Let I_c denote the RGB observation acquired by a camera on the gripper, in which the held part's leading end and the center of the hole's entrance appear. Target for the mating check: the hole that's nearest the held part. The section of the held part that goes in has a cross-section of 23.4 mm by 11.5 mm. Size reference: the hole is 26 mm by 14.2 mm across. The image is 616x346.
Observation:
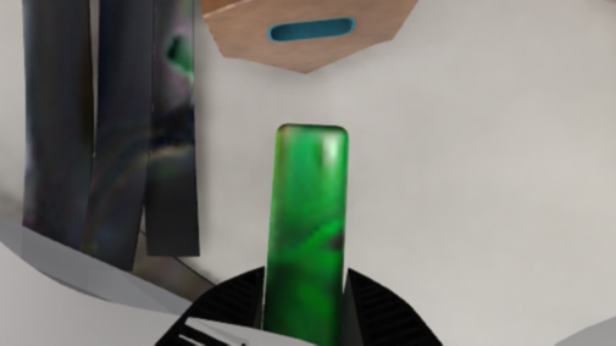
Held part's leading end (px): (313, 126)
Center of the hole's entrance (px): (311, 30)
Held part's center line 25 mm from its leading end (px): (307, 205)
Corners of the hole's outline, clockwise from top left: (269, 25), (355, 17), (348, 34), (271, 42)
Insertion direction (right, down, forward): [-0.12, -0.99, 0.05]
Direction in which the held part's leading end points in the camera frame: [0.07, -0.99, 0.14]
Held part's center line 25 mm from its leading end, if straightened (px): (323, 204)
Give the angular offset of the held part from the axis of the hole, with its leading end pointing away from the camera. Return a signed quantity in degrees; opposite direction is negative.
6
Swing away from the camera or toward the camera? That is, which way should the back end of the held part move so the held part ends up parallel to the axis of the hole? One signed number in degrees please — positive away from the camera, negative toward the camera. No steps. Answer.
6
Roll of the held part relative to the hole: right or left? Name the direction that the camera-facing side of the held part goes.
Left
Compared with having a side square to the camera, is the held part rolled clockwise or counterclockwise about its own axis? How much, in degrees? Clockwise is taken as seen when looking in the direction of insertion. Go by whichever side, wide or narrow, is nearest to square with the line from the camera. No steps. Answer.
Counterclockwise, 5 deg
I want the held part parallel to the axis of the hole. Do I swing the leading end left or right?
Left
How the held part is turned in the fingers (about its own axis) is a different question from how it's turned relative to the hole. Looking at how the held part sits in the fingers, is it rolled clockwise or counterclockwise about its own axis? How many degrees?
Counterclockwise, 7 deg
